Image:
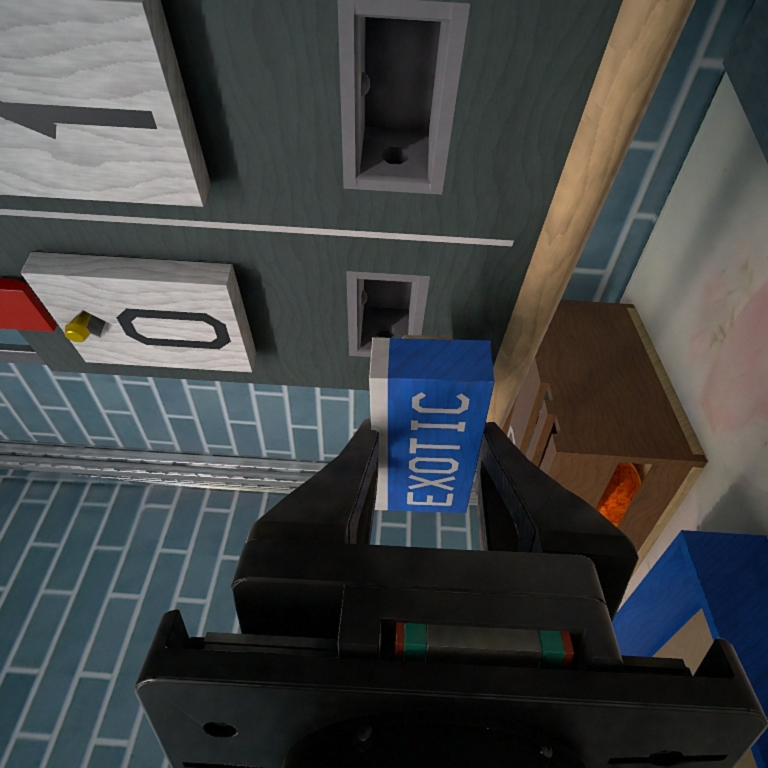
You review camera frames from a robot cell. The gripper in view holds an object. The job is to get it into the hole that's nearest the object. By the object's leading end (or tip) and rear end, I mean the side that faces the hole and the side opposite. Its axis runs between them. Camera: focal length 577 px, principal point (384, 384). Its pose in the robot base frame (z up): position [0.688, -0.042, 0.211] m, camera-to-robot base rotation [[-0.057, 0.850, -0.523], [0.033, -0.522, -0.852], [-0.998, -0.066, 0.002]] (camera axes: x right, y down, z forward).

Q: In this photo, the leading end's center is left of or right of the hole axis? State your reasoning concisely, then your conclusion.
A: Leading end at (424, 372), hole at (385, 319)
Gap along the axis ≈ 19.3 mm
Pushed straight in, it lands at (425, 329)
Its miss has a component of 40.2 px right
Scale that way ≈ 2.67 px/mm
Offset = 40.2 / 2.67 = 15.1 mm
Answer: Right
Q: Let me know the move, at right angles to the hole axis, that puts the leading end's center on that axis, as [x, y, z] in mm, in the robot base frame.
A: [0.1, 4.4, 15.2]
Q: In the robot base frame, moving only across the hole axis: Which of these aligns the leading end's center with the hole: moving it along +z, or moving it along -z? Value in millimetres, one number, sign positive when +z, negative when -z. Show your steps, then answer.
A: Move right ≈ -15.0 mm, along [-0.01, 0.04, -1.00]
Move farther from the camera ≈ -5.0 mm, along [0.00, -1.00, -0.04]
z: -15.0 × -1.0 + -5.0 × -0.04 = 15.2 mm
Answer: 15.2
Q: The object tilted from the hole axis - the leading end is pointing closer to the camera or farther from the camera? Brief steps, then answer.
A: Leading end at (424, 372)
30 mm back along its center line: (425, 440)
If it were straight, that would be at (423, 447)
The difference has a component of 6.2 px closer to the camera
At about 1.33 px/mm, that's 6.2 / 1.33 = 4.7 mm
Its rear end leans asin(4.7 / 30) = 9° that way, so its leading end points farther from the camera
Answer: Farther
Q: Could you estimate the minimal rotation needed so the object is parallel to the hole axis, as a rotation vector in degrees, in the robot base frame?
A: [0, 0, -9]
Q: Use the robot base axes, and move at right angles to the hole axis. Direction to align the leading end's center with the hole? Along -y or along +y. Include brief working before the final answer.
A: Move right ≈ -15.0 mm, along [-0.01, 0.04, -1.00]
Move farther from the camera ≈ -5.0 mm, along [0.00, -1.00, -0.04]
y: -15.0 × 0.04 + -5.0 × -1.0 = 4.4 mm
Answer: +y
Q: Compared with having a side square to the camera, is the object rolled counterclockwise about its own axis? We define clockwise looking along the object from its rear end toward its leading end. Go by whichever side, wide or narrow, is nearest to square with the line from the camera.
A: No
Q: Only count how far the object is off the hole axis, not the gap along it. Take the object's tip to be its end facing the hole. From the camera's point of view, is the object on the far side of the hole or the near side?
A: The far side
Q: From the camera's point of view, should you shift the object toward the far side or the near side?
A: The near side
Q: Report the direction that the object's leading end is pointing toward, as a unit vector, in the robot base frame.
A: [-0.99, -0.16, 0.01]
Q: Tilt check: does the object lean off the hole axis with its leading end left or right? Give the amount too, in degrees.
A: 0°
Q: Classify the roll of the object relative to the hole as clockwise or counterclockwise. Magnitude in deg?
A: Counterclockwise, 3°
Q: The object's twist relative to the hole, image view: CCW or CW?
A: CCW
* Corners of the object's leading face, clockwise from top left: (403, 333), (451, 334), (443, 405), (401, 404)
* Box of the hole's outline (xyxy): [357, 279, 417, 353]
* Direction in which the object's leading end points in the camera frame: [0.04, -0.76, 0.65]
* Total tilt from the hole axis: 9°
